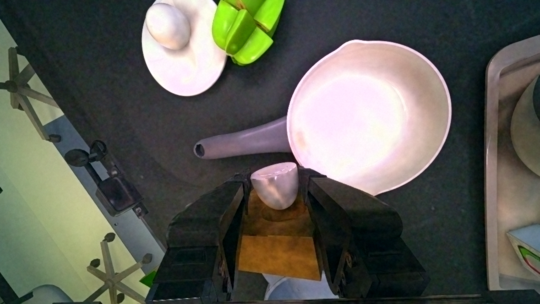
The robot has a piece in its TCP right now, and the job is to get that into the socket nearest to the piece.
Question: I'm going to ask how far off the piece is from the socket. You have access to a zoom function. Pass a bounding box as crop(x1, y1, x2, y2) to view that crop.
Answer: crop(240, 160, 340, 260)
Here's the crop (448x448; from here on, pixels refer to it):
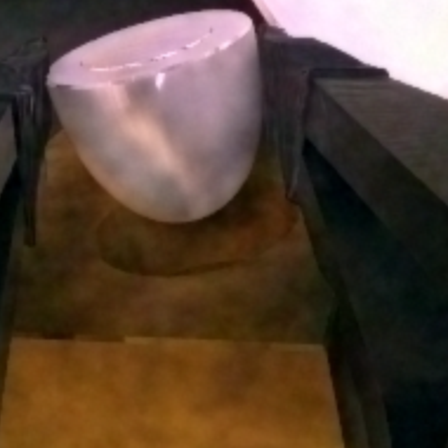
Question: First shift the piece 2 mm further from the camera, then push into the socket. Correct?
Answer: Not yet. Swing the piece's tail end 4 degrees to the right, pivoting on its leading end. Then make that move, and slide it straight in.
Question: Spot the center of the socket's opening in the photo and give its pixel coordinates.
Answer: [196, 219]
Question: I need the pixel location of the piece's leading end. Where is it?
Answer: [194, 211]
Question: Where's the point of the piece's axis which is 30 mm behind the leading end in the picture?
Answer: [147, 48]
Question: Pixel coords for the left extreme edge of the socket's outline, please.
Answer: [93, 240]
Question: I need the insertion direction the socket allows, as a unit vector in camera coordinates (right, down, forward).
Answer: [0.21, 0.97, 0.14]
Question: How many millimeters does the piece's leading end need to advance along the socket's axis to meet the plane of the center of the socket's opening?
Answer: 2 mm
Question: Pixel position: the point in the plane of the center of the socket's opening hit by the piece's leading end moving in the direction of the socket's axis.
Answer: [197, 222]
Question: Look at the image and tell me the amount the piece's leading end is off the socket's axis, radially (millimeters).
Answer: 2 mm
